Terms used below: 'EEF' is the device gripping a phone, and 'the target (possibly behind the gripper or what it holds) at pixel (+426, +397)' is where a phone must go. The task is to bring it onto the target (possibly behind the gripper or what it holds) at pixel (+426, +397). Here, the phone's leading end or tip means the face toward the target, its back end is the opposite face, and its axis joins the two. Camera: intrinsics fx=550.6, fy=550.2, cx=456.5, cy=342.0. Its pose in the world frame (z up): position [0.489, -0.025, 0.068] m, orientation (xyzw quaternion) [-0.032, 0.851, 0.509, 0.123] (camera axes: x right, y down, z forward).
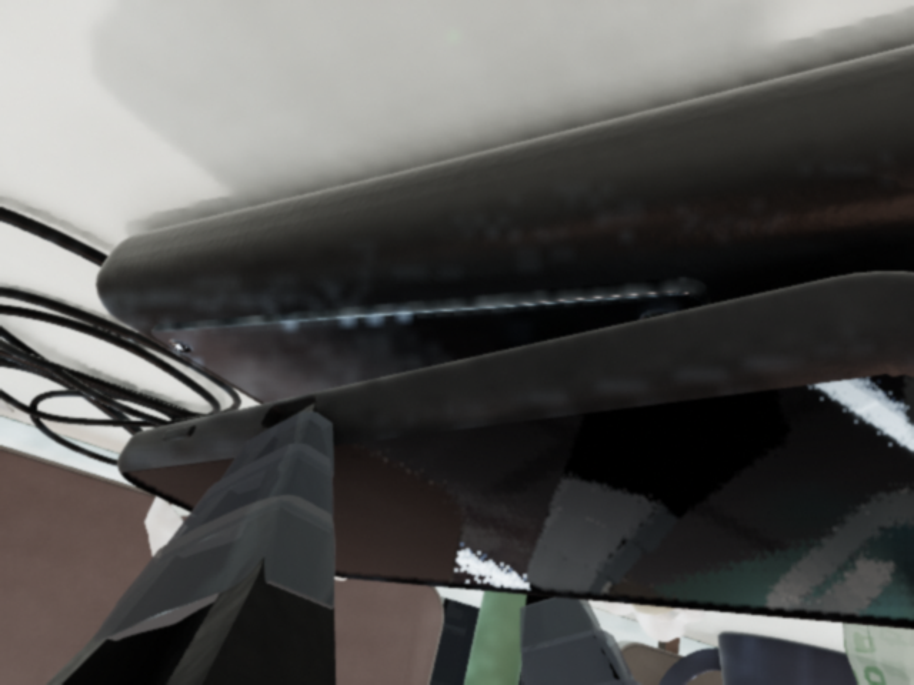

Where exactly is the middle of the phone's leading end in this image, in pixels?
(466, 482)
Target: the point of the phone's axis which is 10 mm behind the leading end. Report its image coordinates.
(454, 529)
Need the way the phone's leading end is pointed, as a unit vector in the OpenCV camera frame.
[0.23, -0.79, 0.57]
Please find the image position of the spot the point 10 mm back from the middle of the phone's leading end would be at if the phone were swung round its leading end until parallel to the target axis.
(454, 530)
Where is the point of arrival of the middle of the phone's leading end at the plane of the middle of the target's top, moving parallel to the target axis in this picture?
(481, 416)
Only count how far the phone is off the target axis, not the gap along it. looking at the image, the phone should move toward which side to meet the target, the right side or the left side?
the left side
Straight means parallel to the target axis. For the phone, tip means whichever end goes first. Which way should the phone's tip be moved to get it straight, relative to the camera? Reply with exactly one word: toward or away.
toward
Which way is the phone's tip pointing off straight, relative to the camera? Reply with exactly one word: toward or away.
away
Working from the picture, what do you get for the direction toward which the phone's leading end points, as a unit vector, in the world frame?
[0.02, 0.13, -0.99]
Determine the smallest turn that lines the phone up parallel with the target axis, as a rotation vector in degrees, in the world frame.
[-8, 1, 0]
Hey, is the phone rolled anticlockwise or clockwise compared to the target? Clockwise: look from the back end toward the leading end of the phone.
Anticlockwise
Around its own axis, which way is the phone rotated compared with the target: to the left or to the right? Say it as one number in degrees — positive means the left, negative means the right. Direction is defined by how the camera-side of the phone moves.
+10
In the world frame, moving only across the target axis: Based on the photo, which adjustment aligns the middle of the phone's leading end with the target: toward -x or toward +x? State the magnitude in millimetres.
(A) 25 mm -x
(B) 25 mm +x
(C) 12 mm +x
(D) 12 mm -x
C
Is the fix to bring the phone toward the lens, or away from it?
Toward the lens, 3 mm.
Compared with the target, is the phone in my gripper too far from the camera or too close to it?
It's too far from the camera.
